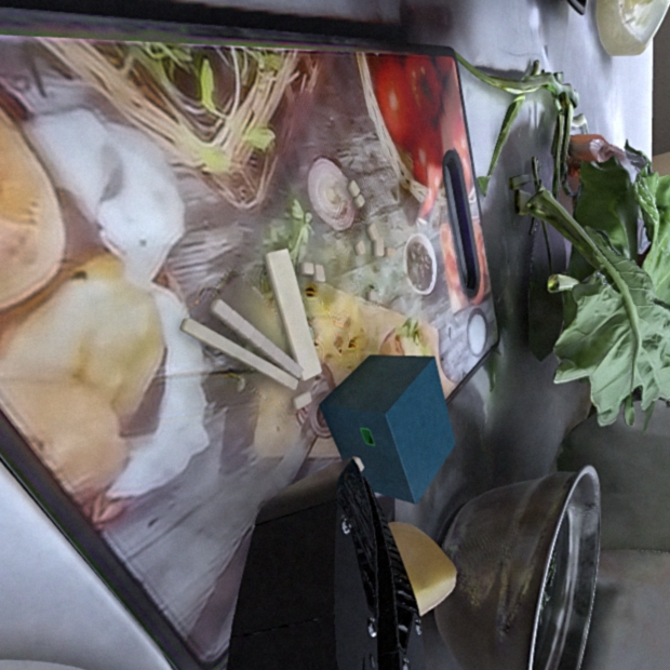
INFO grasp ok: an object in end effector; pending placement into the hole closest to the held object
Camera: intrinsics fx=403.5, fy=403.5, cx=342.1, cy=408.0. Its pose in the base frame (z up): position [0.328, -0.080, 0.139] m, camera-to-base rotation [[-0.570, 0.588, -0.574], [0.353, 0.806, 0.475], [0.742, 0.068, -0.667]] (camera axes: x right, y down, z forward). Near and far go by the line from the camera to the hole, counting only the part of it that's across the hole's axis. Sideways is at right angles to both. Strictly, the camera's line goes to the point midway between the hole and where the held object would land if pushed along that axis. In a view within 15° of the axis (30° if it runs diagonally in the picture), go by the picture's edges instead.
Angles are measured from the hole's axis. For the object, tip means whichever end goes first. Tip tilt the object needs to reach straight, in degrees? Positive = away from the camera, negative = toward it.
+8°
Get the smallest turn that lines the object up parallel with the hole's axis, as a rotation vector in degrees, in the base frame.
[0, -6, -5]
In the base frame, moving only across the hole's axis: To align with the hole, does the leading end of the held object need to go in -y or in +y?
-y
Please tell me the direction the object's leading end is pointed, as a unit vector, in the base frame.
[-0.99, -0.10, 0.11]
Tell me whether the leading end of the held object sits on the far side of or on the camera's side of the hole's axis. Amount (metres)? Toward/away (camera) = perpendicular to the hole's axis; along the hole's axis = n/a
0.0020 m to the far side
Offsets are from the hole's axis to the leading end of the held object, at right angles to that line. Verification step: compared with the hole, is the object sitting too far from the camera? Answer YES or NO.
YES
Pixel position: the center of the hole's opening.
(367, 436)
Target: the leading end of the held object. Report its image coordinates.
(359, 461)
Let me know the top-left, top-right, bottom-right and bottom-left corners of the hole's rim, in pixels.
(360, 428), (369, 430), (374, 444), (366, 442)
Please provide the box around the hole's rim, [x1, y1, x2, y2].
[360, 428, 374, 444]
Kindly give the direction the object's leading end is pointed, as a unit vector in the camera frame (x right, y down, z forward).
[0.61, -0.65, 0.45]
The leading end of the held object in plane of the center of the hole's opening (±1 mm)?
No
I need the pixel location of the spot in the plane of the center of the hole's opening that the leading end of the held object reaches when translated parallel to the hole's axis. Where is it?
(372, 444)
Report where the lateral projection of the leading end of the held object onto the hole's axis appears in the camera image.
(353, 453)
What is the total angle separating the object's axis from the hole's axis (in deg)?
8
